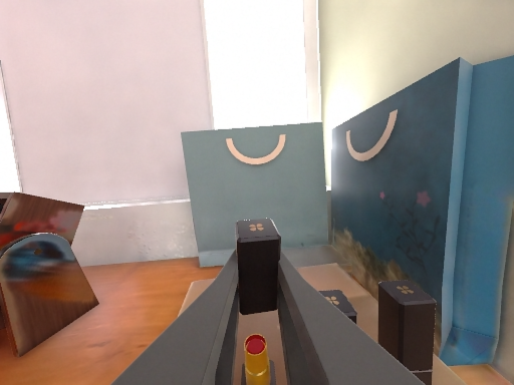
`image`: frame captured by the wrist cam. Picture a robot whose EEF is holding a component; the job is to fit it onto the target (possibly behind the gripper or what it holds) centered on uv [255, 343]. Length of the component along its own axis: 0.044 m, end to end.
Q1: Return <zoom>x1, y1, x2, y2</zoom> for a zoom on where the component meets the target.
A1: <zoom>150, 175, 360, 385</zoom>
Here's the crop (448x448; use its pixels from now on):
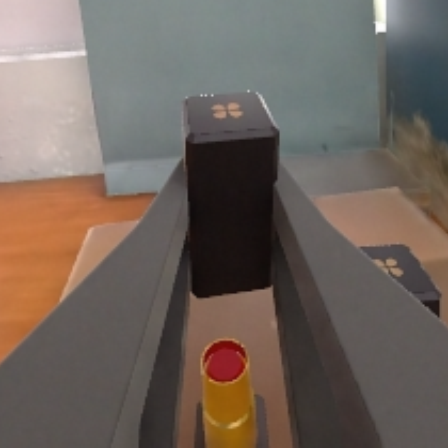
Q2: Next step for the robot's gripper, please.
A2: Swing the component's tail end 3° to the left and 11° away from the viewer, pivoting on its bottom. Shift the component 3 mm to the left and 2 mm toward the viewer. Then push it straight on.
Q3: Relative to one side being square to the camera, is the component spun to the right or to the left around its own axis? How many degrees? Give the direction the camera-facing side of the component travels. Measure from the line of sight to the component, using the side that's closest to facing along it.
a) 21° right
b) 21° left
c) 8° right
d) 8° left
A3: c
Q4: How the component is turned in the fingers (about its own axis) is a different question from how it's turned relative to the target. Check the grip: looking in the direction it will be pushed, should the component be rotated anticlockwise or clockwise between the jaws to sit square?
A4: It should be rotated clockwise between the jaws.
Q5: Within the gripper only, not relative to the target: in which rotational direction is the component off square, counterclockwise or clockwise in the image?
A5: Counterclockwise
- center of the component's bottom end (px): (228, 257)
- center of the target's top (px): (224, 360)
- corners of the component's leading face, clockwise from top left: (187, 232), (257, 223), (275, 287), (191, 300)
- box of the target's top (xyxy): [200, 338, 248, 384]
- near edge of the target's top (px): (226, 384)
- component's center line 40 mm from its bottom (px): (227, 125)
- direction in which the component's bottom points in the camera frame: [0.01, 0.95, 0.30]
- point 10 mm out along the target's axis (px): (221, 327)
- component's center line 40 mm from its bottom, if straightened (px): (216, 113)
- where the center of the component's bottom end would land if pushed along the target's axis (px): (235, 353)
